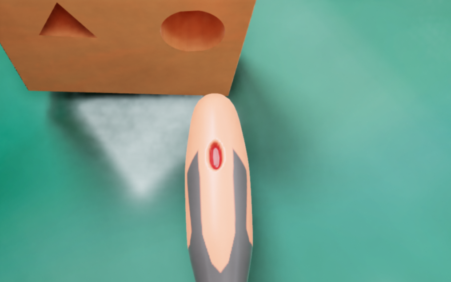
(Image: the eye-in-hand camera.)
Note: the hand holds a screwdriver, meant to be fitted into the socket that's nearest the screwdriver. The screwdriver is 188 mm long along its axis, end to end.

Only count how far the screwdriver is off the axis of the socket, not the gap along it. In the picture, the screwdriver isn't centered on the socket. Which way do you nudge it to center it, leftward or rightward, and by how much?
Leftward, 8.0 mm
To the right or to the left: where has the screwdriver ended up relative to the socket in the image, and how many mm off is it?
To the right, 8.0 mm
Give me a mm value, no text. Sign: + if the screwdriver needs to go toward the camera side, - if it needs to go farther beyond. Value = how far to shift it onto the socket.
5.5
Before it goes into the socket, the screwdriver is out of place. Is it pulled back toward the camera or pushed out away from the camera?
Pushed out
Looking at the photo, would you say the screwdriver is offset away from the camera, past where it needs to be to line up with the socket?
Yes
